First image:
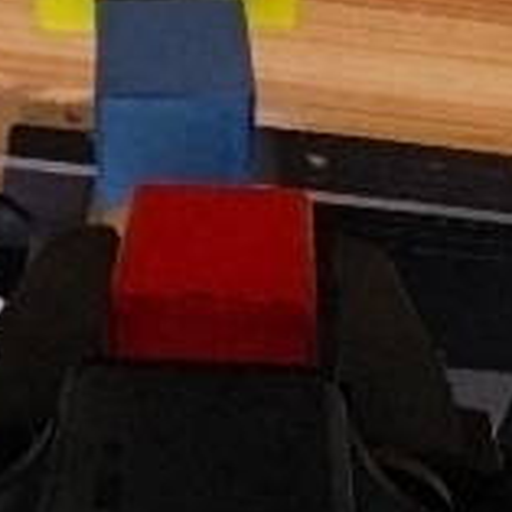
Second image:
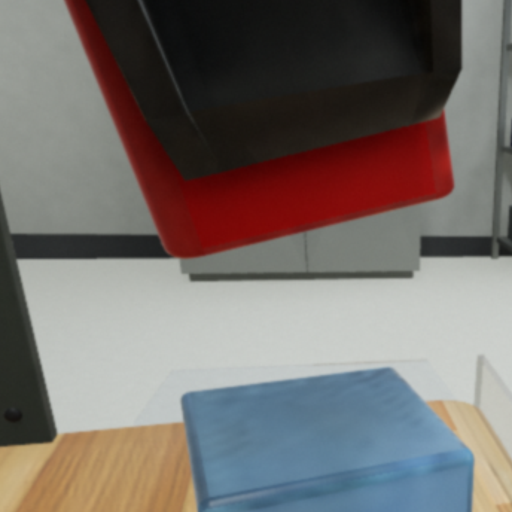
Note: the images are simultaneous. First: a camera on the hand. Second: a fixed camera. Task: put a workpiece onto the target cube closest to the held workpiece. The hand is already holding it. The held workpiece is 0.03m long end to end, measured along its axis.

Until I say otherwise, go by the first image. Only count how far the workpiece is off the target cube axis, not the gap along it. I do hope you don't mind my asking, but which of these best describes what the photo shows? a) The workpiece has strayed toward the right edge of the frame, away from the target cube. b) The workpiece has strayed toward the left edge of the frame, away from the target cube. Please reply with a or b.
a

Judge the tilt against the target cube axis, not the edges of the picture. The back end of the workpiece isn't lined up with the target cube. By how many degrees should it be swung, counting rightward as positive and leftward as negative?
+5°

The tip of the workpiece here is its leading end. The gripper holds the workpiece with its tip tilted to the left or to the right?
The tip is tilted to the right.

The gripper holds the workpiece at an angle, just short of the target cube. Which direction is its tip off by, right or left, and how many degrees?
Right, 5 degrees

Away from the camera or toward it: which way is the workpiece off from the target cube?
away

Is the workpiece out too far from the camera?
Yes

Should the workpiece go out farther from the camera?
No

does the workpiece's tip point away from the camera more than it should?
yes

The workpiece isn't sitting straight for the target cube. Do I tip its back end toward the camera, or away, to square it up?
Away
